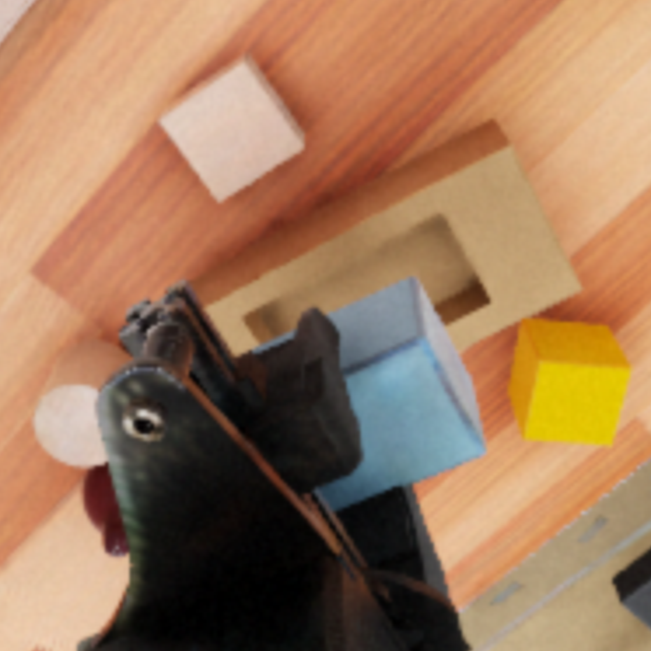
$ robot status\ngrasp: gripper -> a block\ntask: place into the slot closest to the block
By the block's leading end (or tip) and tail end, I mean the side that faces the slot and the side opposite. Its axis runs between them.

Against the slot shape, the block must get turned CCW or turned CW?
CCW
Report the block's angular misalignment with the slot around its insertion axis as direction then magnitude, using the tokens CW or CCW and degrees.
CW 2
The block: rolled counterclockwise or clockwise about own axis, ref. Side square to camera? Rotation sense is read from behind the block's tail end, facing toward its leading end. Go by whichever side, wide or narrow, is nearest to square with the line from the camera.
counterclockwise
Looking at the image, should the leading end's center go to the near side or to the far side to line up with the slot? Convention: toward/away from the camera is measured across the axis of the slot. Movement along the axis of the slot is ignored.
far side
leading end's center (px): (314, 386)
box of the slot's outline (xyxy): [240, 210, 492, 401]
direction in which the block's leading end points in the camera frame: [0.00, -0.55, 0.84]
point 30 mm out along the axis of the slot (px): (372, 358)
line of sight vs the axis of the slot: 25 degrees
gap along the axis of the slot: 74.0 mm
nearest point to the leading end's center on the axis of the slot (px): (383, 450)
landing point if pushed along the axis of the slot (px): (313, 256)
